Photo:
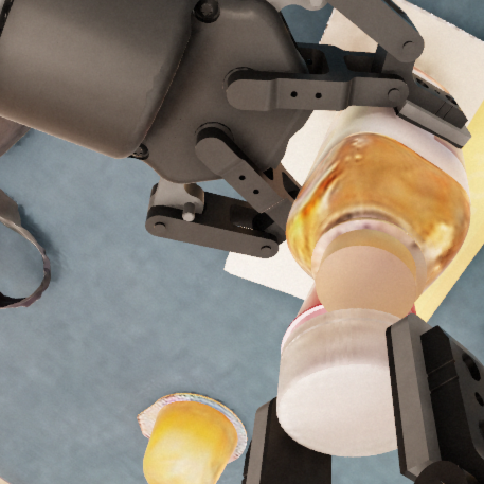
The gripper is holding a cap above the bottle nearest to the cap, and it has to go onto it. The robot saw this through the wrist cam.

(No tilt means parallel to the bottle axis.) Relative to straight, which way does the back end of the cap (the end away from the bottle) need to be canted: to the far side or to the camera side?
Camera side
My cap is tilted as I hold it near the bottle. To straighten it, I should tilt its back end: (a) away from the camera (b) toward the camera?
b
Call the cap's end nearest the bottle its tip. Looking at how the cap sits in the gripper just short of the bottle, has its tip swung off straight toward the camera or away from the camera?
Its tip has swung 6.7° toward the camera.
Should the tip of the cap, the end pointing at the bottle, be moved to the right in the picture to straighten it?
Yes
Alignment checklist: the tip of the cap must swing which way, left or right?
right
